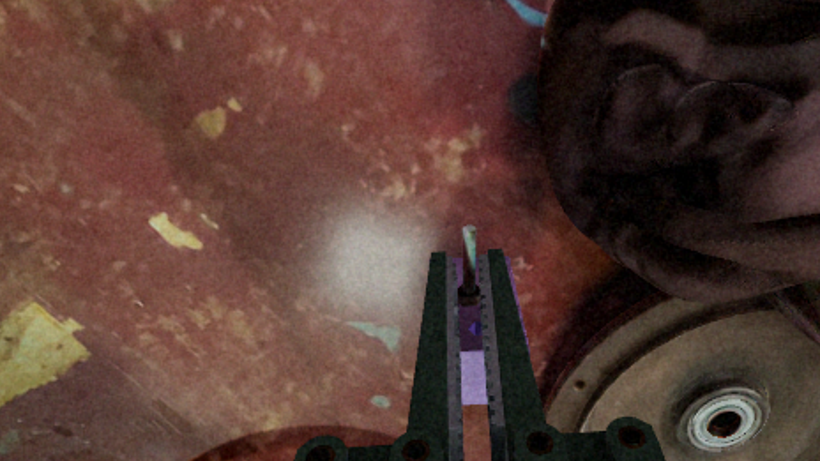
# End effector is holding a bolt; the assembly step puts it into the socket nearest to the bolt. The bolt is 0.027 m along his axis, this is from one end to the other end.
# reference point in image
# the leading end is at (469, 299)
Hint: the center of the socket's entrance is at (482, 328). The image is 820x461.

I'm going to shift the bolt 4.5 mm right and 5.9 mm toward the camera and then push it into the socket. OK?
No. That move goes the wrong way. Tilt the bolt's rear end 5.0° away from the camera, pivoting on its leading end. Move the bolt 4.5 mm right and 5.9 mm away from the camera. Then push it straight in.
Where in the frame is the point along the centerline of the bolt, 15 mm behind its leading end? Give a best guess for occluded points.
(467, 261)
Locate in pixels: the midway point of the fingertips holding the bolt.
(468, 285)
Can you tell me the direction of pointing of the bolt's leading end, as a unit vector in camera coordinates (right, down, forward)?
[0.00, 0.84, 0.55]
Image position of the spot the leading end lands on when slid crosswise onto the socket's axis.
(482, 290)
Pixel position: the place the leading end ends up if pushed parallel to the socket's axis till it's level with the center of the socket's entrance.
(470, 338)
